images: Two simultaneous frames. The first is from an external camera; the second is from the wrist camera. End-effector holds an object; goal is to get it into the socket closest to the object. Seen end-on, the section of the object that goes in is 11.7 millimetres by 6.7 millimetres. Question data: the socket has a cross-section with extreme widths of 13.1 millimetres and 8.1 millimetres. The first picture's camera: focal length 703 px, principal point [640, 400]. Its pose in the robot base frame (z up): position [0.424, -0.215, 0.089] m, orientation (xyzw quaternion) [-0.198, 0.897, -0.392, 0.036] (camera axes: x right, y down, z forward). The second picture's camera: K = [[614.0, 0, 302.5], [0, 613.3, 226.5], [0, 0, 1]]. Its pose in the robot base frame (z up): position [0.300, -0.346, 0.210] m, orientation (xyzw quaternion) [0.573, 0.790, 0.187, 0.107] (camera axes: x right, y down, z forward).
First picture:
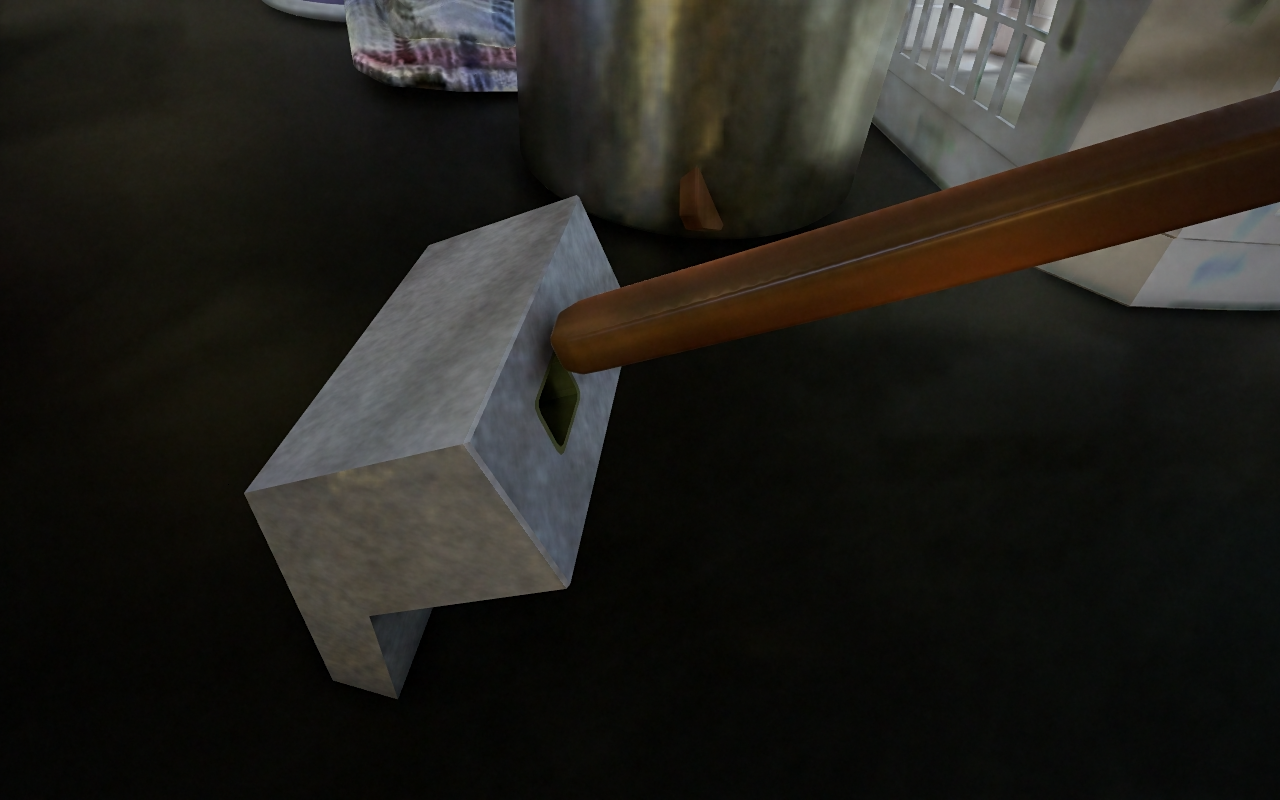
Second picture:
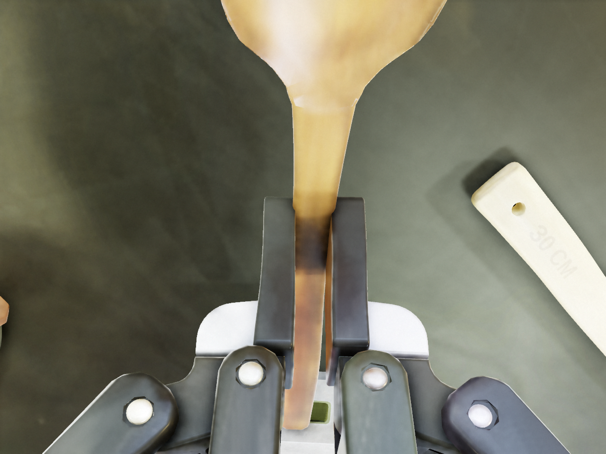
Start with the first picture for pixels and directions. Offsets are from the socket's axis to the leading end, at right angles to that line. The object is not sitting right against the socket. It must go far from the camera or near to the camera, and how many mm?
Near to the camera, by 2.8 mm.

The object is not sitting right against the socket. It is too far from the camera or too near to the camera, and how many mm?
Too far from the camera, by 2.8 mm.

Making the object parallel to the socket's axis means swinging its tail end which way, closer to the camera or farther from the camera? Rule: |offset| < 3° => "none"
none

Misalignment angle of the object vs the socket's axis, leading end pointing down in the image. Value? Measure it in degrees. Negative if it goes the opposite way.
-0.6

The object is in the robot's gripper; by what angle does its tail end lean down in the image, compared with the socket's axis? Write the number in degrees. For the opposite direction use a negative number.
0.6

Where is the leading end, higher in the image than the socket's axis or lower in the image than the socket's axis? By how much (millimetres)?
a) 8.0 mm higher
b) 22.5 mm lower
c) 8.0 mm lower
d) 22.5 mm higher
a

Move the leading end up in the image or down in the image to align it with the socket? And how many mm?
Down, 8.0 mm
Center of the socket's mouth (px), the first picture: [559, 399]
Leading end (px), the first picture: [559, 342]
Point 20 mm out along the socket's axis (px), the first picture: [692, 367]
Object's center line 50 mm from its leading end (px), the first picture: [923, 250]
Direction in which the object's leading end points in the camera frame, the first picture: [-0.93, 0.20, 0.31]
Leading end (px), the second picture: [294, 422]
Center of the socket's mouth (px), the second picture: [312, 411]
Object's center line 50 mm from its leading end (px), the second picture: [300, 364]
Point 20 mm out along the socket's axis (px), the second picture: [315, 391]
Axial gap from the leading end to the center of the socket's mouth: 1.1 mm
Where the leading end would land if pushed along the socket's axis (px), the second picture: [294, 423]
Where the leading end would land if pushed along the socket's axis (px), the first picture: [553, 343]
